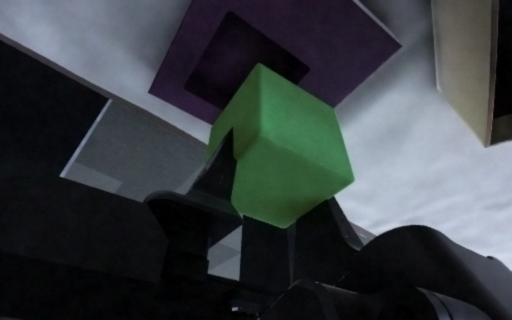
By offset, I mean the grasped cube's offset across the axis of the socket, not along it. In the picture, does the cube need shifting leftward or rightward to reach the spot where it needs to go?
It needs shifting leftward.
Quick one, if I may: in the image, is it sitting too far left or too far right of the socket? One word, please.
right
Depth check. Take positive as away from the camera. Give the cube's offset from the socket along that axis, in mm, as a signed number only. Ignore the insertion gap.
+19.3
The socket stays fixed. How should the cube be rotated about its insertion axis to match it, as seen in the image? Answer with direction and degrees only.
clockwise 2 degrees
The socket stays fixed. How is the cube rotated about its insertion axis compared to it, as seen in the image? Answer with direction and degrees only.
counterclockwise 2 degrees
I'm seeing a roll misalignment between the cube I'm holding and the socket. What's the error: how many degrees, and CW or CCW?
2° CCW
